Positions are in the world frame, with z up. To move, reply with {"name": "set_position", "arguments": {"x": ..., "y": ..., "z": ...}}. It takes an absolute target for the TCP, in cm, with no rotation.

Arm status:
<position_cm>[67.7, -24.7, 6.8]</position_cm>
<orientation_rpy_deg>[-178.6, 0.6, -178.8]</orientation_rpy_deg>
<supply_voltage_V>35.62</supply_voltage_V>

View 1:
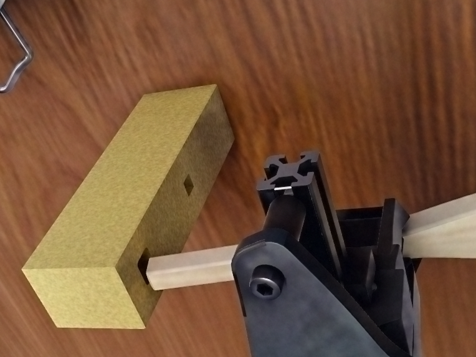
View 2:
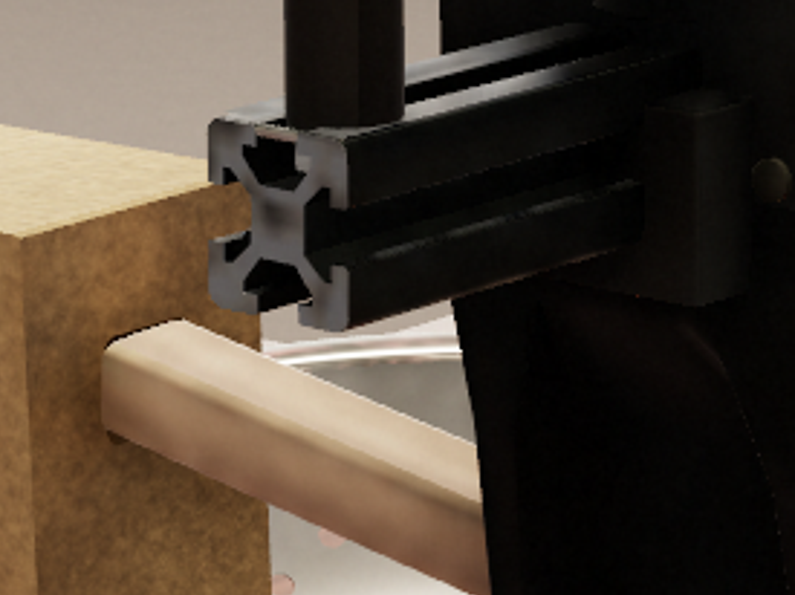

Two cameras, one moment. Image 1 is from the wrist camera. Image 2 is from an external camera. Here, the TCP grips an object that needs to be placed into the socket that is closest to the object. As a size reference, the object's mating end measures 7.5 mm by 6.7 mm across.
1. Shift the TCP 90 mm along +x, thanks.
{"name": "set_position", "arguments": {"x": 76.7, "y": -24.7, "z": 6.8}}
